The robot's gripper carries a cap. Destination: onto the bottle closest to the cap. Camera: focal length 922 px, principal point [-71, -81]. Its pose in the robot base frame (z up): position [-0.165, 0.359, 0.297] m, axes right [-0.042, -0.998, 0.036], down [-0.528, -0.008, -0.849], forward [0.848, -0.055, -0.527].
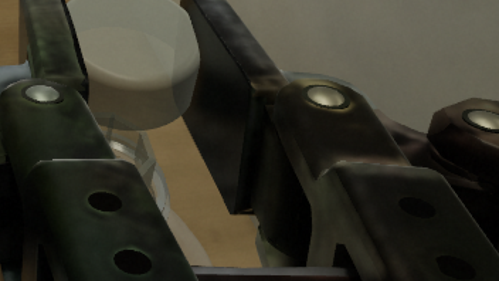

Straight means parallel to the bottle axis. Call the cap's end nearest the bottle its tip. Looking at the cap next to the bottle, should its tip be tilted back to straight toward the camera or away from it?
Its tip should be tilted back toward the camera.

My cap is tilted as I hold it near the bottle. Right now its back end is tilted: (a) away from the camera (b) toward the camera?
b

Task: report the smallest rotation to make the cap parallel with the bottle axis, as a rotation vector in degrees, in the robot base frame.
[2, 5, 0]

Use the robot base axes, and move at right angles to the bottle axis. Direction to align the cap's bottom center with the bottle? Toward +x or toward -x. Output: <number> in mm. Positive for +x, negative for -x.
6.2

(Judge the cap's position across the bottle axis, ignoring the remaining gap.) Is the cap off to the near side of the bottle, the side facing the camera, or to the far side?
near

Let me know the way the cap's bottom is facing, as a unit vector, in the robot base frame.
[0.08, -0.04, -1.00]

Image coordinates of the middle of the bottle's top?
[104, 146]

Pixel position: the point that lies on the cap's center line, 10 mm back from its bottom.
[128, 34]

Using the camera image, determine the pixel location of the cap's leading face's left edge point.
[51, 60]

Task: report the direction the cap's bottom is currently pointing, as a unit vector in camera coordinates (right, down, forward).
[0.00, 0.80, 0.59]

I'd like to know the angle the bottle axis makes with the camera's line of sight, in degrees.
46

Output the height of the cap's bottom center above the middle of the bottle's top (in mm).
23.8

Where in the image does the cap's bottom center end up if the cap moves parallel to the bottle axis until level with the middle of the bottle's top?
[103, 170]

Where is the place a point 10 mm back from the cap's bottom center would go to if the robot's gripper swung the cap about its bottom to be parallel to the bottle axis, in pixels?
[129, 31]
